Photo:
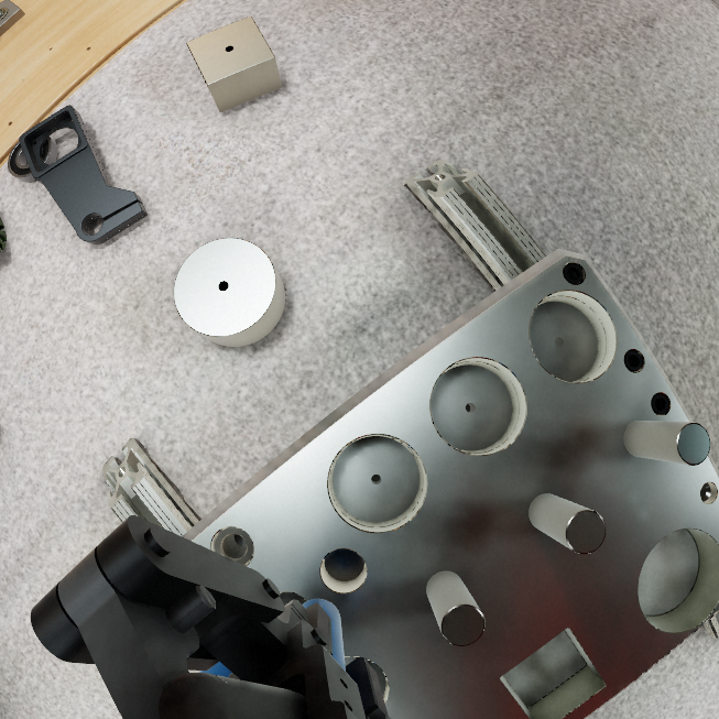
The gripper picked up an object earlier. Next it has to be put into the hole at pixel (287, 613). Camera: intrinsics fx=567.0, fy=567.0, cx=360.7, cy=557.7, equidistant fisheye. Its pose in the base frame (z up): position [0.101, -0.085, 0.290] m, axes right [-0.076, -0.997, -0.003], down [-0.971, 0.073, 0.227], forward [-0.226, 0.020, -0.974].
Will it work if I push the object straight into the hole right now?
No. Swing the object's rear end 3 degrees to the left, pivoting on its leading end. Move the object 12.5 mm to the left and 5.1 mm away from the viewer. Then push it straight in.

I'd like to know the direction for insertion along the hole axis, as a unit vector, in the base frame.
[0.00, 0.00, -1.00]

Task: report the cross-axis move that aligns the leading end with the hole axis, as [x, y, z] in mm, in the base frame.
[0.0, 13.5, 0.0]
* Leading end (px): (317,619)
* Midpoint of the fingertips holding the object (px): (321,662)
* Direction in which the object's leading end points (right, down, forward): [-0.06, -0.22, 0.97]
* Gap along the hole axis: 10.2 mm
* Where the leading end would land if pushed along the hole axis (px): (319,611)
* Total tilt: 4 degrees
